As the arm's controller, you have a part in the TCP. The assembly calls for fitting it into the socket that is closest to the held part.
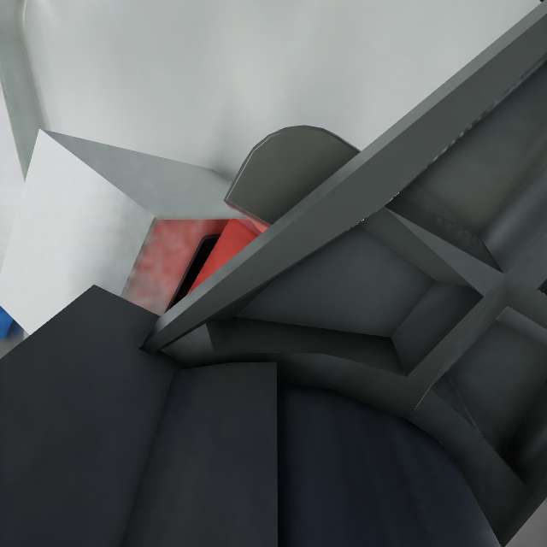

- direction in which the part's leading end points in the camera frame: [-0.78, -0.59, 0.21]
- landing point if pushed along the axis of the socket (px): (224, 252)
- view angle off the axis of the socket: 68 degrees

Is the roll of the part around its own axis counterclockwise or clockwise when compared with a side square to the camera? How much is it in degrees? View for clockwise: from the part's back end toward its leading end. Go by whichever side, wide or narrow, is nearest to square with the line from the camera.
counterclockwise, 21 degrees

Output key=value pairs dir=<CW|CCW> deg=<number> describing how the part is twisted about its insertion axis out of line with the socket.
dir=CW deg=2

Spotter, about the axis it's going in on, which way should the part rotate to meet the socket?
Counterclockwise

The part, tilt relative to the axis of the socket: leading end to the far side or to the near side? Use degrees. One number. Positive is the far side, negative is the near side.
-2
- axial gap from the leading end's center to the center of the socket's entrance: 2.8 mm

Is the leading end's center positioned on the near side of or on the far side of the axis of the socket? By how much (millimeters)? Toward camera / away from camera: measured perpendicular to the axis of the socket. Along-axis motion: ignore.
near side, 4.5 mm

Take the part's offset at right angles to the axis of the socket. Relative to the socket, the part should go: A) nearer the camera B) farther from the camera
B
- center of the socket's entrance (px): (212, 275)
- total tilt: 2 degrees
